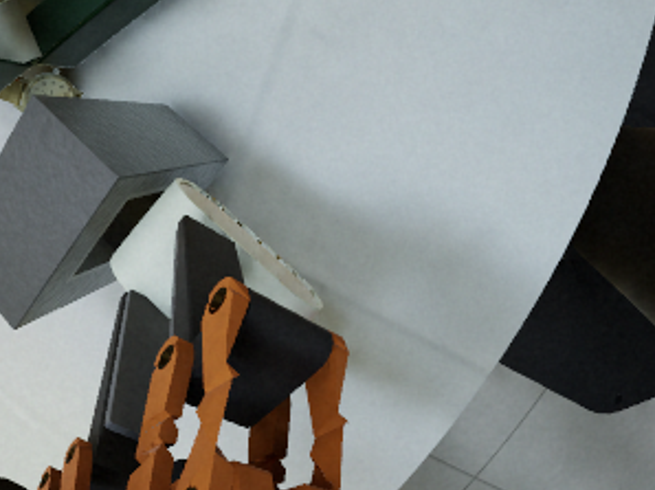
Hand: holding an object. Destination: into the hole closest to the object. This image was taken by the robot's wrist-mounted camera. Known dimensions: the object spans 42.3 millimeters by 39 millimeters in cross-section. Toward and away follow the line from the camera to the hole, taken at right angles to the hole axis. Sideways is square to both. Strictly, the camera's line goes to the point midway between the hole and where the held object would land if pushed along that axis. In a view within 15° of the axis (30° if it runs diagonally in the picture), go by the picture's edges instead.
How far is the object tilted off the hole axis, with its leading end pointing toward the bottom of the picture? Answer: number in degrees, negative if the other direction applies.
+0.8
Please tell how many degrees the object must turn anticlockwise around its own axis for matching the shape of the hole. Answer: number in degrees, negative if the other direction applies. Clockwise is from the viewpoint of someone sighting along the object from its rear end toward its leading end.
+9.3
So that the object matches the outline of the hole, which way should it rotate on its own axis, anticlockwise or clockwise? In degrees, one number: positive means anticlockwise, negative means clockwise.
+9.3
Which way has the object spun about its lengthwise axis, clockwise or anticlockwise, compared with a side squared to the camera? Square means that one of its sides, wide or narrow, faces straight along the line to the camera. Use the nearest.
anticlockwise
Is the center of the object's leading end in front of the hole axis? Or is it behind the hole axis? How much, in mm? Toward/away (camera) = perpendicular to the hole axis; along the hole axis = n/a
Can't tell exactly from this view: somewhere between 13 mm in front and 2 mm behind. I'd look again from closer, or from another side.
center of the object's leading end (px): [146, 216]
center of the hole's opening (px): [123, 231]
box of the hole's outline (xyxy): [71, 188, 172, 277]
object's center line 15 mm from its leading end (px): [173, 241]
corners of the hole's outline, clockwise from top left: [127, 199], [172, 188], [121, 256], [71, 277]
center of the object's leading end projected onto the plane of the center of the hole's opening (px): [137, 208]
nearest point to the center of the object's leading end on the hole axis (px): [132, 240]
